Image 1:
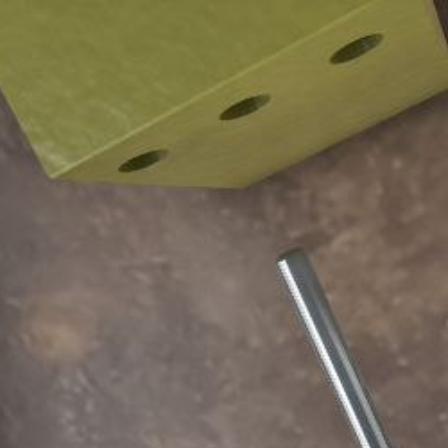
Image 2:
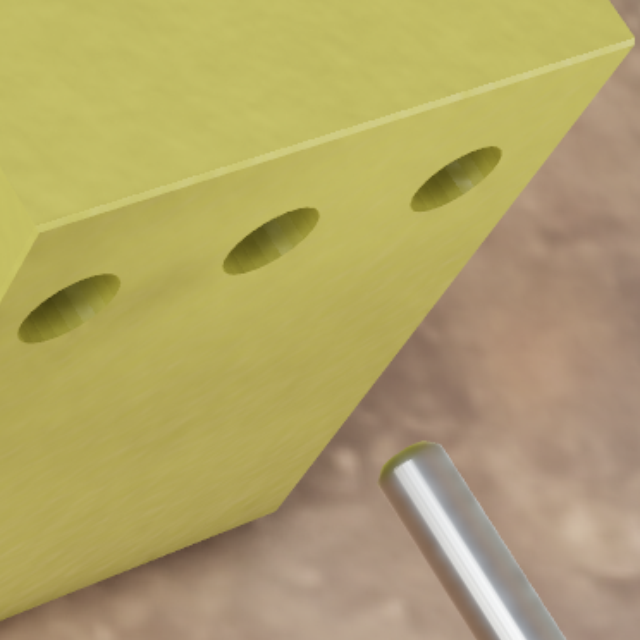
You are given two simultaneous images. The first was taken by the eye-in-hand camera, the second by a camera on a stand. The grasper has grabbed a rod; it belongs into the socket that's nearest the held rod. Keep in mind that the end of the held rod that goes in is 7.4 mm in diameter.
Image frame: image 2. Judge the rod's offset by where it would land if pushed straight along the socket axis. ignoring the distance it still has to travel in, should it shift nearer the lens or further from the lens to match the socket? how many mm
further from the lens, 5 mm

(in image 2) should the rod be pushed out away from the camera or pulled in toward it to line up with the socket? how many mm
pushed out away from the camera, 5 mm

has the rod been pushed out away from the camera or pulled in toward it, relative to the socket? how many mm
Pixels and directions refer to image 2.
pulled in toward the camera, 5 mm
